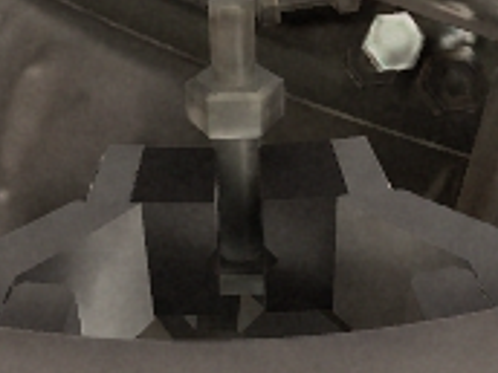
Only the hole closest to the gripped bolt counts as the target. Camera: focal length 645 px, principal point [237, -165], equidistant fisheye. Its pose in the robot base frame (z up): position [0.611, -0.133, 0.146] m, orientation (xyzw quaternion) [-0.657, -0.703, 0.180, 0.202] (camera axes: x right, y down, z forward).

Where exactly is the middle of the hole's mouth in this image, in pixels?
[219, 306]
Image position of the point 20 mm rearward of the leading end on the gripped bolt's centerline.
[237, 167]
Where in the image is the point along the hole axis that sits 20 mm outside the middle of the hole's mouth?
[228, 196]
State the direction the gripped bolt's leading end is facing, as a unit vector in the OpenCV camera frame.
[0.03, 1.00, 0.07]
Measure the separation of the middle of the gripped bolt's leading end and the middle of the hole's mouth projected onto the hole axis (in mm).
4.4
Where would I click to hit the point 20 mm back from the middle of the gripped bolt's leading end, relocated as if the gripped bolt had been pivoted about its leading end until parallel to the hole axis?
[252, 159]
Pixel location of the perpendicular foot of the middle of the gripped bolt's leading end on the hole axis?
[220, 284]
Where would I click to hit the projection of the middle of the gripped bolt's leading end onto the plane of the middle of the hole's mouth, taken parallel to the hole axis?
[239, 295]
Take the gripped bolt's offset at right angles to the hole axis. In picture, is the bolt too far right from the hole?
Yes
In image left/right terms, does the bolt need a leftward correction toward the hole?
Yes
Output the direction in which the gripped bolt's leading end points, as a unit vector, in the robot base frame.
[0.81, 0.10, -0.57]
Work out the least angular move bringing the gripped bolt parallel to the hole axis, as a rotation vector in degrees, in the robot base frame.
[-3, -7, -5]
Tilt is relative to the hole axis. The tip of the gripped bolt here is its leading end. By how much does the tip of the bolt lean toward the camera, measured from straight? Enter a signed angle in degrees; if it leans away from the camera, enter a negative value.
-7°
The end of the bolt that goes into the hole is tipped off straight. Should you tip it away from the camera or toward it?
toward
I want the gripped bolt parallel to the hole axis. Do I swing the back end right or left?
right
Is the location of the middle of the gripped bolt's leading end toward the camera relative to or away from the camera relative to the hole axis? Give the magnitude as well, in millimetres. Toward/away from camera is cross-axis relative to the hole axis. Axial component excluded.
3.4 mm away
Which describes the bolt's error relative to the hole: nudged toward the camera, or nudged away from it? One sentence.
It's nudged away from the camera.
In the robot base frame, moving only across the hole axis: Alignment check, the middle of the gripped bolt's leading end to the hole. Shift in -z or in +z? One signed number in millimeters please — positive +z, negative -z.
2.9
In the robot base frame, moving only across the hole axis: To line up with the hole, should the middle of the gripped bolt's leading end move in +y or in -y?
-y
